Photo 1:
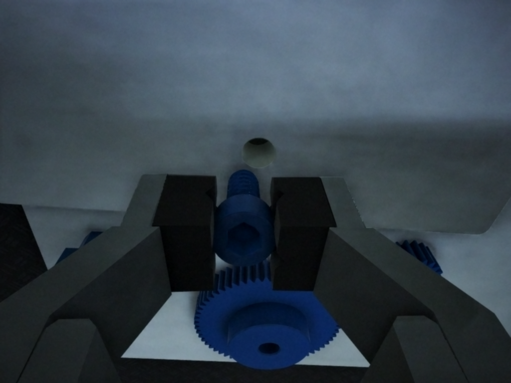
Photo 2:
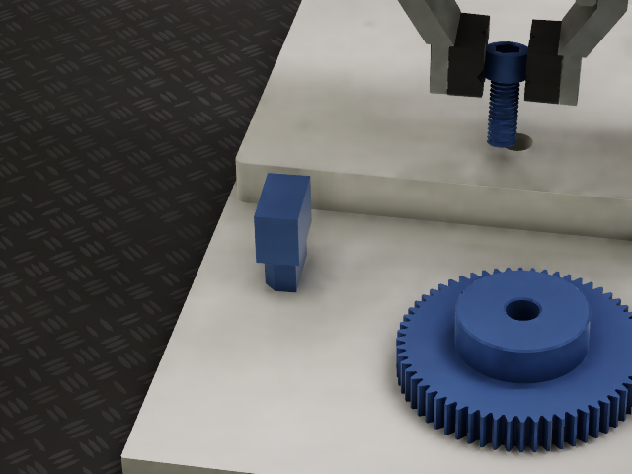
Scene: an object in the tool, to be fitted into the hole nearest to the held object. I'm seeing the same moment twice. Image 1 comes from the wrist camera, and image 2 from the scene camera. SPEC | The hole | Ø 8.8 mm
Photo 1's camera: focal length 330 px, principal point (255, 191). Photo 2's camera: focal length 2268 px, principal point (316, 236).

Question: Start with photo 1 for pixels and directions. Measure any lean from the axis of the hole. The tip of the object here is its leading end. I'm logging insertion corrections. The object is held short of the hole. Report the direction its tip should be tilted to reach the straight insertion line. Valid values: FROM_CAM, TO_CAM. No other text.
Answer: TO_CAM
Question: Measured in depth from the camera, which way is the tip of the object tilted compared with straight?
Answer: Away from the camera
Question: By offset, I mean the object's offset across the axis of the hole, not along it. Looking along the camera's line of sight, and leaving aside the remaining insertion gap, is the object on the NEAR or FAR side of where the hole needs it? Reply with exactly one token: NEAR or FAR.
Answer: FAR
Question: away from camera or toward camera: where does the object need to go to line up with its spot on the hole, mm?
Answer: toward camera, 7.1 mm
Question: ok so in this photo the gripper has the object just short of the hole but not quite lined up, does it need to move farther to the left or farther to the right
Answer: farther to the right
